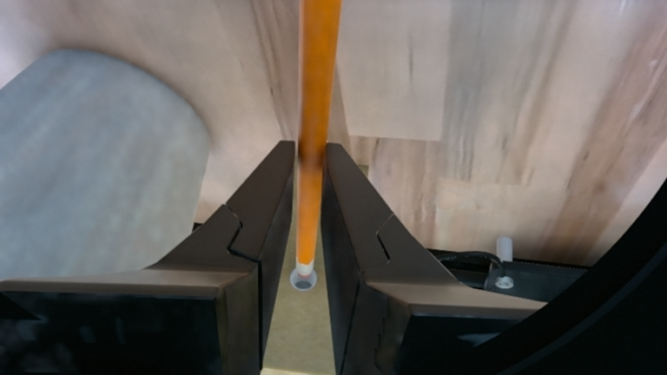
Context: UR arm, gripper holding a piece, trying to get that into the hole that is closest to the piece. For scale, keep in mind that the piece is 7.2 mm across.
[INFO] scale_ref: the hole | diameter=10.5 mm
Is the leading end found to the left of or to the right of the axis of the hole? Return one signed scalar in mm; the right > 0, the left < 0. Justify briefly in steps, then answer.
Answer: Leading end at (304, 271), hole at (303, 277)
Gap along the axis ≈ 2.8 mm
Pushed straight in, it lands at (304, 274)
Its miss has a component of 0.5 px to the right
Scale that way ≈ 2.28 px/mm
Offset = 0.5 / 2.28 = 0.2 mm
So: 0.2
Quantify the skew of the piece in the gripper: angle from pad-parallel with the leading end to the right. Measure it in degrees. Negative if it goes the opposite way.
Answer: 2
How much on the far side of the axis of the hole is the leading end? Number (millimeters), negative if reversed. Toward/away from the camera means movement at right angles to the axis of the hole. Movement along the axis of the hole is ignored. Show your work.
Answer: Leading end at (304, 271), hole at (303, 277)
Gap along the axis ≈ 2.8 mm
Pushed straight in, it lands at (304, 274)
Its miss has a component of 3.7 px further from the camera
Scale that way ≈ 2.14 px/mm
Offset = 3.7 / 2.14 = 1.7 mm
So: 1.7
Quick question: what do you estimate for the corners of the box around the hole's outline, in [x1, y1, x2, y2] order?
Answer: [291, 266, 315, 289]
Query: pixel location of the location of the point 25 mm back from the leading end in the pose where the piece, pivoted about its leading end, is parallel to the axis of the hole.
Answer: (305, 246)
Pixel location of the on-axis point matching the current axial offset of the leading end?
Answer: (303, 275)
